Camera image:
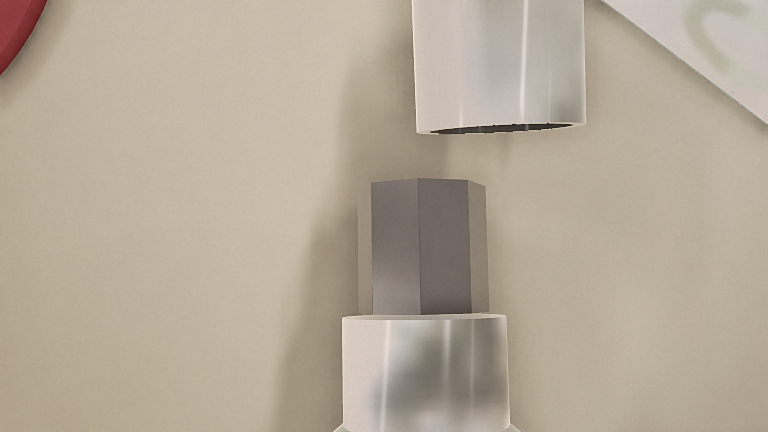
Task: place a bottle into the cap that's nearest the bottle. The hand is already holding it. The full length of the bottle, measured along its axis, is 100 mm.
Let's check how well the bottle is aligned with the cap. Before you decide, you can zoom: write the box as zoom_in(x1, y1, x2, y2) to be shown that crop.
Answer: zoom_in(210, 2, 640, 432)
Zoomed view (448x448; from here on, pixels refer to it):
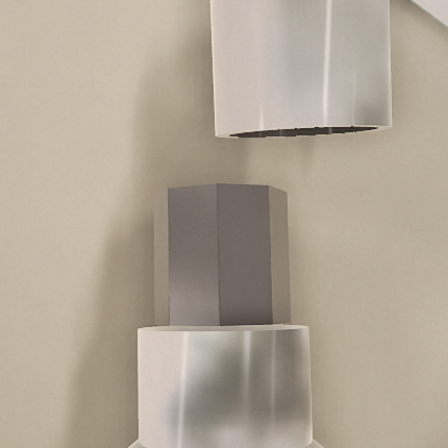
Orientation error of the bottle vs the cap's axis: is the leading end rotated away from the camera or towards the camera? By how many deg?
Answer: 10° away
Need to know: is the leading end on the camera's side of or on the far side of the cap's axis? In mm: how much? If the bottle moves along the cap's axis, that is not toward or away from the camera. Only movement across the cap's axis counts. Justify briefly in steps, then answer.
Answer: Leading end at (219, 193), cap at (301, 132)
Gap along the axis ≈ 8.5 mm
Pushed straight in, it lands at (217, 136)
Its miss has a component of 0.6 px away from the camera
Scale that way ≈ 0.34 px/mm
Offset = 0.6 / 0.34 = 1.8 mm
So: 1.8 mm to the far side
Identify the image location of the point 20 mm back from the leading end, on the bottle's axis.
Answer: (222, 328)
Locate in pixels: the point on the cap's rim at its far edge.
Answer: (298, 135)
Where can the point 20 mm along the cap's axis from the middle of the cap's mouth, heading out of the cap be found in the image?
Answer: (306, 269)
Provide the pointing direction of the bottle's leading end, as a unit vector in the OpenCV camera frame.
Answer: [-0.02, -0.99, 0.11]
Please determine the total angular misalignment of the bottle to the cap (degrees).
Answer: 10
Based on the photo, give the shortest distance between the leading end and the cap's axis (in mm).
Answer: 12.4
